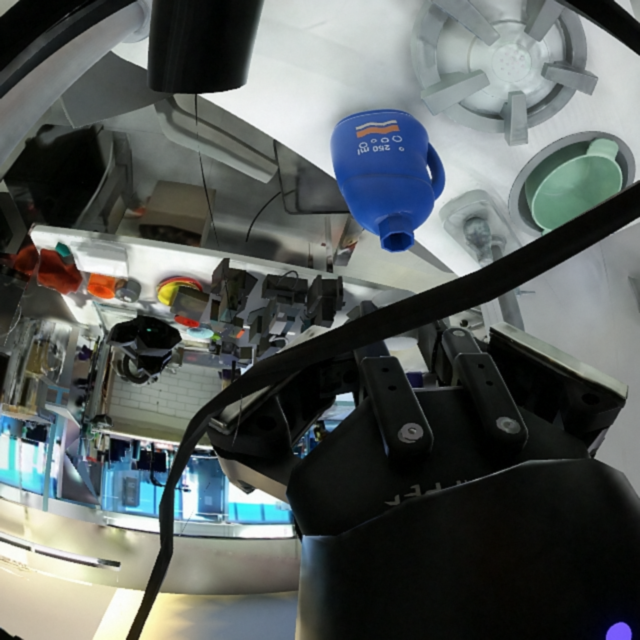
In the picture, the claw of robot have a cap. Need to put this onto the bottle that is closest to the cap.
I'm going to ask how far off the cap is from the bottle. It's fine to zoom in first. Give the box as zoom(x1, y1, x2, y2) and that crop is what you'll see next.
zoom(280, 150, 490, 360)
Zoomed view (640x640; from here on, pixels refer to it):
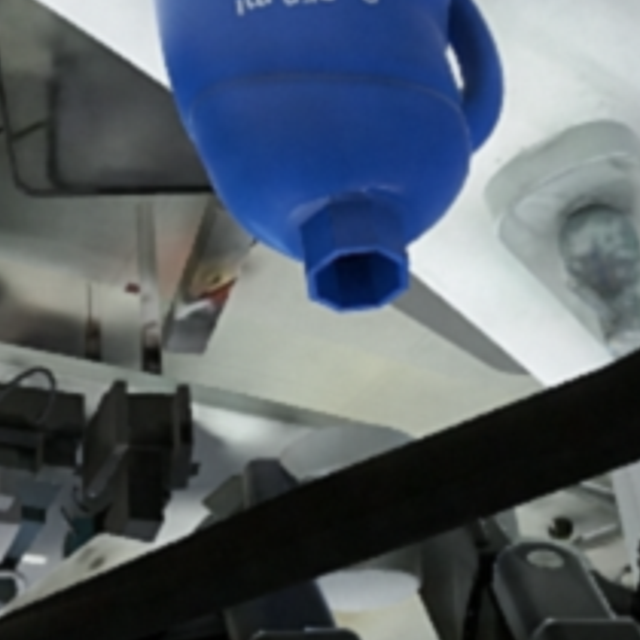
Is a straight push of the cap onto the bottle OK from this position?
No. Shift the cap 6.1 mm right and 2.9 mm to the near side. Then guide it straight on.
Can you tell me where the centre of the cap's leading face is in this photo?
(351, 459)
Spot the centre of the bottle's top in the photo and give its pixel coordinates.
(358, 280)
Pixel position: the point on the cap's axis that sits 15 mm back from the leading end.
(359, 542)
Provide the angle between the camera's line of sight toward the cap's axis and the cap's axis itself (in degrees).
62
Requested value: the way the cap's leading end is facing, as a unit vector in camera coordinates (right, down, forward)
[0.02, -0.91, 0.42]
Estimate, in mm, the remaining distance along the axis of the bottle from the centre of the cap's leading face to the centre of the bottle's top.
34.3 mm
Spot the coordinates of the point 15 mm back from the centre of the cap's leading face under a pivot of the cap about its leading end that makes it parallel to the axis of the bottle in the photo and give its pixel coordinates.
(362, 542)
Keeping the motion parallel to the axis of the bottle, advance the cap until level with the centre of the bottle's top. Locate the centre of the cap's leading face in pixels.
(327, 295)
